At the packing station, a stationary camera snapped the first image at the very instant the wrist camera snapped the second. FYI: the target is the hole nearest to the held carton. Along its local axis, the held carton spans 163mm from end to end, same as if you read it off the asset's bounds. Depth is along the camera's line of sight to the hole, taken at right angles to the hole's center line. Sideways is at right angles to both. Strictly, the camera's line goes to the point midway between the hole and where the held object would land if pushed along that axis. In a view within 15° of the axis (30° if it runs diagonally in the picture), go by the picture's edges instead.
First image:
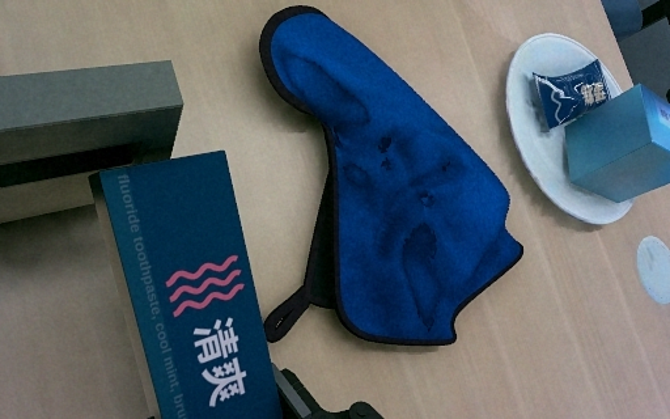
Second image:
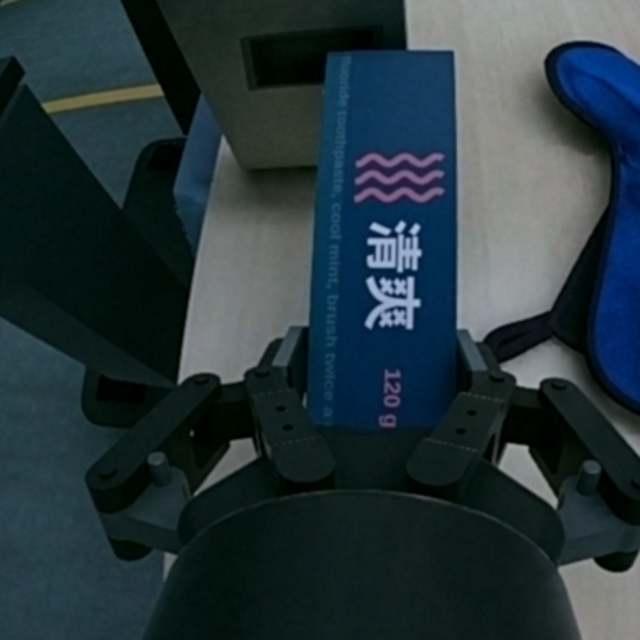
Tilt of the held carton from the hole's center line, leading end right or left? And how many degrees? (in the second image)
left, 2 degrees
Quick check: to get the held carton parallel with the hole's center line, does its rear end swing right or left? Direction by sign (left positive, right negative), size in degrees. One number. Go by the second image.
+2
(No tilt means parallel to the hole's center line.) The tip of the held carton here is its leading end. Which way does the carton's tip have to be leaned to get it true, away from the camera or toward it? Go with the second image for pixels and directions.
Away
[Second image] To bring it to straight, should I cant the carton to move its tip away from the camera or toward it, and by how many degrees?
Tip away from the camera, 14°
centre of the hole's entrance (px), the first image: [68, 165]
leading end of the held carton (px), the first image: [156, 162]
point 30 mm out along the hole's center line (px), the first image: [87, 235]
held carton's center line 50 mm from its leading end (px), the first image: [181, 269]
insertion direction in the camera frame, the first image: [-0.30, -0.95, 0.08]
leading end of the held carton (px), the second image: [387, 67]
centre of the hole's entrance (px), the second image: [310, 58]
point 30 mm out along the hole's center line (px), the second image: [301, 106]
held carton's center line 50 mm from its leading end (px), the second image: [383, 171]
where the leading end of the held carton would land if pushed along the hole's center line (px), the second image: [387, 61]
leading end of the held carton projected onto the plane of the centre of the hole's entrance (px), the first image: [153, 152]
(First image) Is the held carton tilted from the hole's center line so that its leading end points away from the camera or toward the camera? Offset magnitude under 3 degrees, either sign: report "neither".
toward
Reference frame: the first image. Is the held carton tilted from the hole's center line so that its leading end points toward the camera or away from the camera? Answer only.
toward
